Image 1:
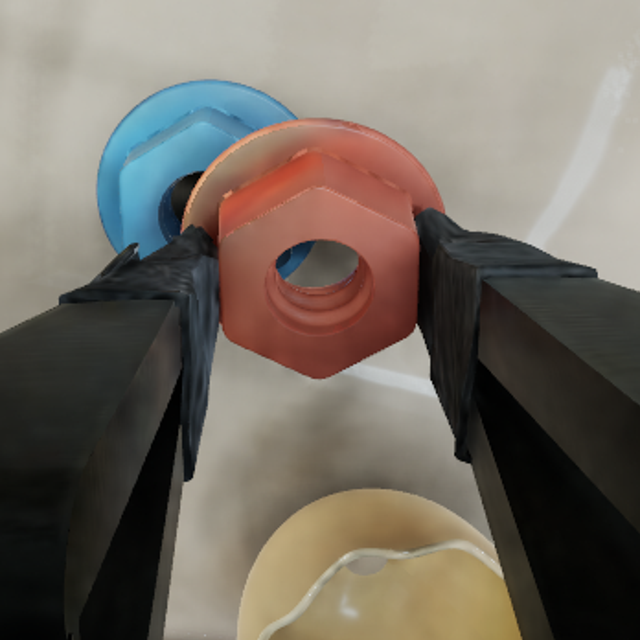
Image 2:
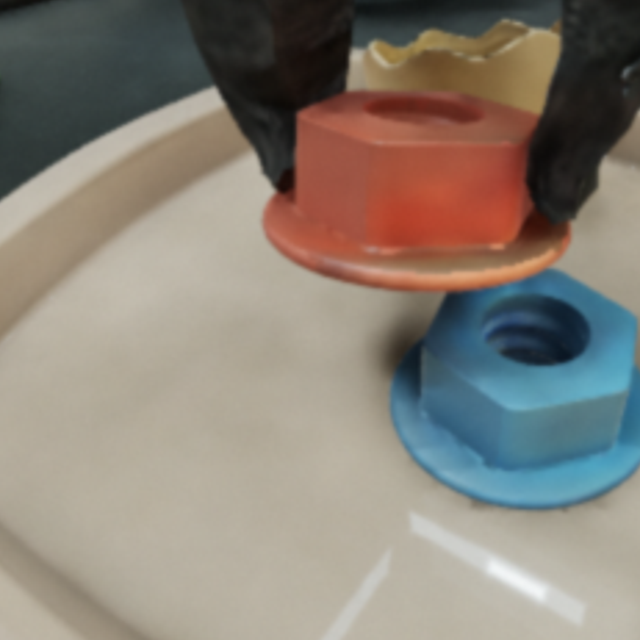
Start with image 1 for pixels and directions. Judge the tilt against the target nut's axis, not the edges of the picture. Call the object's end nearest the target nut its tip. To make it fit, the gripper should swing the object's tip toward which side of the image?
Right
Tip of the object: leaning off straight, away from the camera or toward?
Toward
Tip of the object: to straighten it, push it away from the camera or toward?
Away
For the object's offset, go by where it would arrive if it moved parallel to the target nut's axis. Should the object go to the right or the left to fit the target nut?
It should go to the left.
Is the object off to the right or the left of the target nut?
It's off to the right.
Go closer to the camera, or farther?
Farther.
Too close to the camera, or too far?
Too close.
